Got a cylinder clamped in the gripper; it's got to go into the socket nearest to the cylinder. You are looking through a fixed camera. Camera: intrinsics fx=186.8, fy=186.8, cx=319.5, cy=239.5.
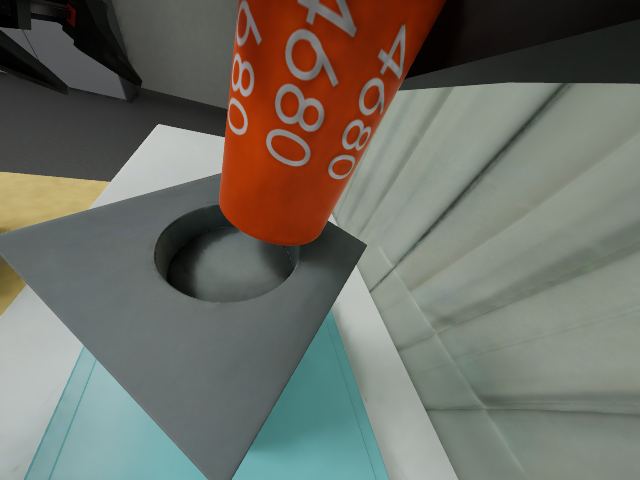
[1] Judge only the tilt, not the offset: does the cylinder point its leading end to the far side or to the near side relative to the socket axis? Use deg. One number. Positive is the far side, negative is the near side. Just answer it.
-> -4

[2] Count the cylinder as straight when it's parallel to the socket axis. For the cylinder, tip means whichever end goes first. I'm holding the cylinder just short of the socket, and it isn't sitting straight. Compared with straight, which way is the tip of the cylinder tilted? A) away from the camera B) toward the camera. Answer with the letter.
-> B

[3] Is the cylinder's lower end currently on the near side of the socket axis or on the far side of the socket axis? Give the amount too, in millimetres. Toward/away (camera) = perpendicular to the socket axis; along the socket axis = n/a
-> 15.2 mm to the far side

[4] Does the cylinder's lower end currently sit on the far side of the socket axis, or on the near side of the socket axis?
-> far side

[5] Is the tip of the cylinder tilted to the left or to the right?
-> The tip is tilted to the left.

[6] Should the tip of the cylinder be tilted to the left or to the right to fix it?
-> The tip should be tilted to the right.
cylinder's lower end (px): [275, 210]
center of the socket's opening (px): [237, 242]
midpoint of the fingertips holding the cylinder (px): [328, 38]
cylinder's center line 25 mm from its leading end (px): [292, 157]
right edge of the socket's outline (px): [299, 247]
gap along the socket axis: 7.2 mm
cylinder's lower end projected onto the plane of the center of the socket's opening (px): [273, 222]
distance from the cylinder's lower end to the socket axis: 20.8 mm
